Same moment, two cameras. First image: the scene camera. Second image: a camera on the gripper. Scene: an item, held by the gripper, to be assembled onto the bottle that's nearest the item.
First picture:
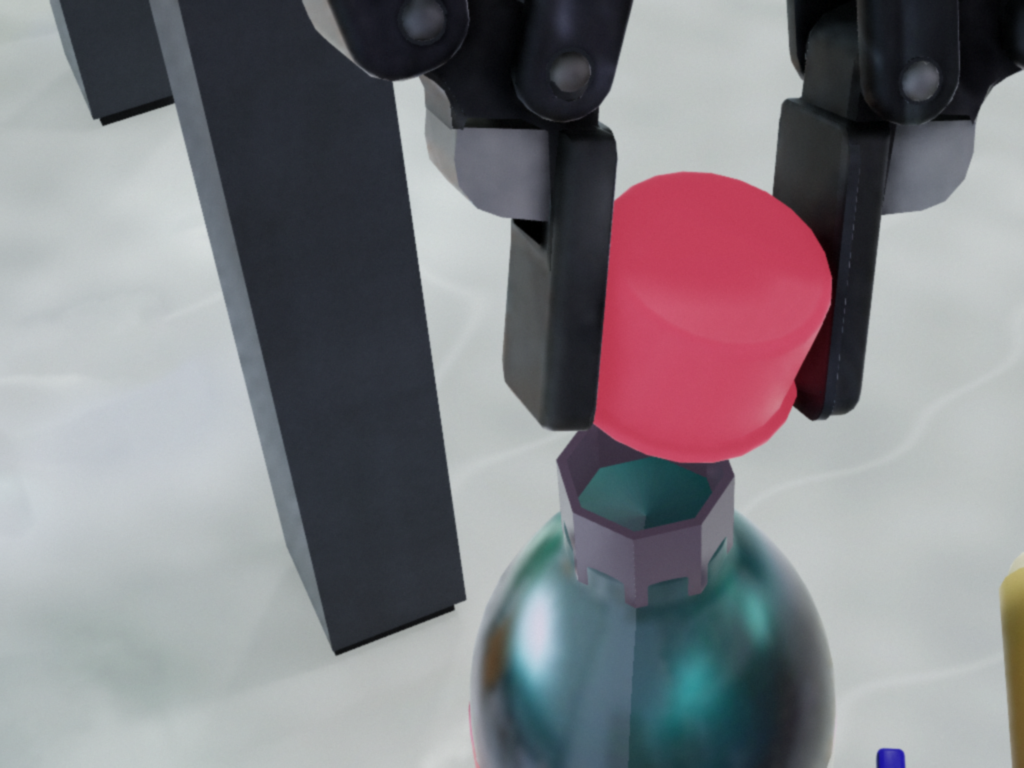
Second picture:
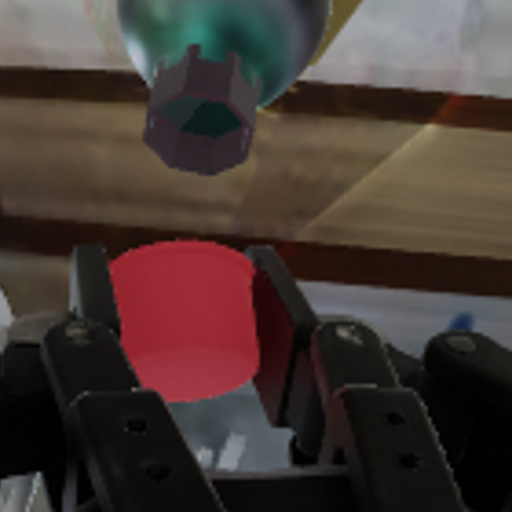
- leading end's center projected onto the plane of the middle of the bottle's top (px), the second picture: [197, 167]
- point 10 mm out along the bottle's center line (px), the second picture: [191, 166]
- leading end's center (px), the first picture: [673, 360]
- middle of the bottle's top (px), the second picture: [197, 135]
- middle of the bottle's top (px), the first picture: [643, 467]

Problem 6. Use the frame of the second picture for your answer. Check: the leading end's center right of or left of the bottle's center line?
right

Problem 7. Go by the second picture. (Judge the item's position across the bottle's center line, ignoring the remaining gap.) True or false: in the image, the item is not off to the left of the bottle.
True

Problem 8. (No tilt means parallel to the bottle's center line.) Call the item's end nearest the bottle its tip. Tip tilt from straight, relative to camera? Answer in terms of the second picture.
7° toward the camera.

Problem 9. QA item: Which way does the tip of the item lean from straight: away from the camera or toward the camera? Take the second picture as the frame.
The tip leans 7° toward the camera.

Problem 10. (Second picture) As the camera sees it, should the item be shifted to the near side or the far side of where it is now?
the near side
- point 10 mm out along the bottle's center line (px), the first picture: [643, 423]
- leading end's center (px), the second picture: [176, 282]
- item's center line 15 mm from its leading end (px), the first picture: [705, 287]

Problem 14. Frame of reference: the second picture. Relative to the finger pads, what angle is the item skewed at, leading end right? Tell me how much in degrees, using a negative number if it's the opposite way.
0

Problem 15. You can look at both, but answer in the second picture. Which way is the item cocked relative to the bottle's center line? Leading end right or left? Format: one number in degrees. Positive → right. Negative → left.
-14
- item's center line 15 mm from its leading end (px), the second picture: [181, 348]
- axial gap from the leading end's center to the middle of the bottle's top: 33.7 mm
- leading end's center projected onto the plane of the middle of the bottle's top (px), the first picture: [673, 517]
